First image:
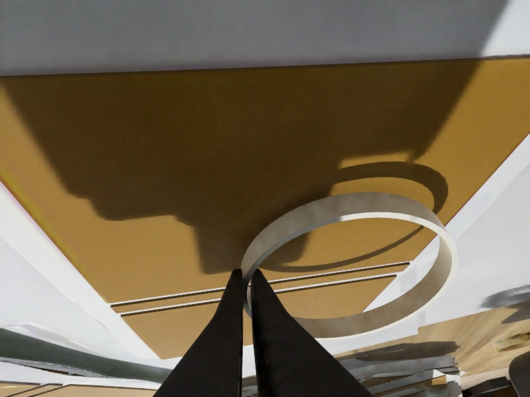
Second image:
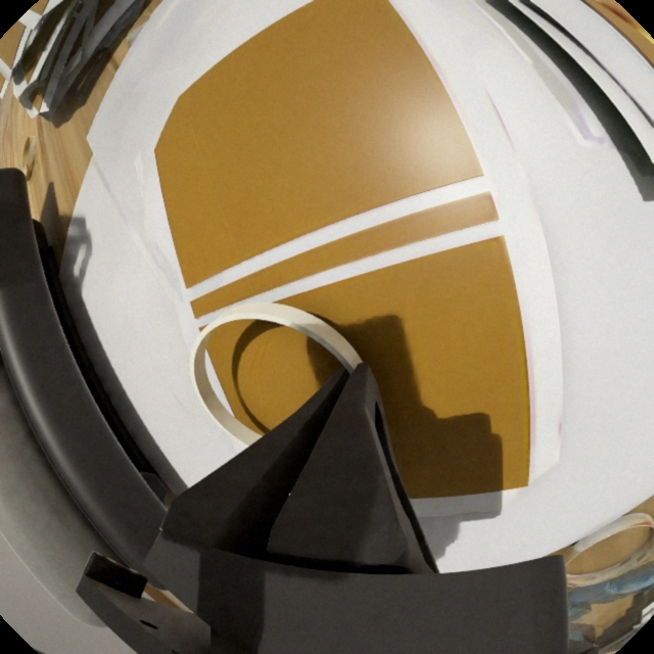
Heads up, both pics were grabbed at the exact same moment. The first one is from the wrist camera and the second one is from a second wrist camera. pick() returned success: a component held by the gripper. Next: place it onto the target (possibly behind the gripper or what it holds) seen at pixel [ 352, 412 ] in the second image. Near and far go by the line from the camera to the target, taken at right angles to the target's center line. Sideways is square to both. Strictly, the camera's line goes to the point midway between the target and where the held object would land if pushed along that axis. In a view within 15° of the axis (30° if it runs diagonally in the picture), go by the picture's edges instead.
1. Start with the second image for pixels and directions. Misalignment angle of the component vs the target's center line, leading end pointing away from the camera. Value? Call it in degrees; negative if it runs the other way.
-3
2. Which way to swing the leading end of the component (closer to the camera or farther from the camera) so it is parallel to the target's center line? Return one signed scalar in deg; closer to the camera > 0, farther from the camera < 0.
-3
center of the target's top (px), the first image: (283, 216)
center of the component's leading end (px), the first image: (341, 269)
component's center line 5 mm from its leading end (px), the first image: (344, 279)
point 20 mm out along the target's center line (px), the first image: (295, 266)
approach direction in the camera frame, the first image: [-0.16, -0.79, 0.59]
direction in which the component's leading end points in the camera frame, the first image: [-0.08, -0.66, 0.75]
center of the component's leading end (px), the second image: (279, 388)
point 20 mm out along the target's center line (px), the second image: (336, 437)
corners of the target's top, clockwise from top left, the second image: (195, 327), (504, 233), (529, 488), (271, 491)
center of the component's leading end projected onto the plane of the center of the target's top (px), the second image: (294, 375)
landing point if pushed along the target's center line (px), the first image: (332, 240)
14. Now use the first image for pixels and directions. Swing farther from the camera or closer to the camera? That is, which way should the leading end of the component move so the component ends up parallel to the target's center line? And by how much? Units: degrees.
13 deg closer
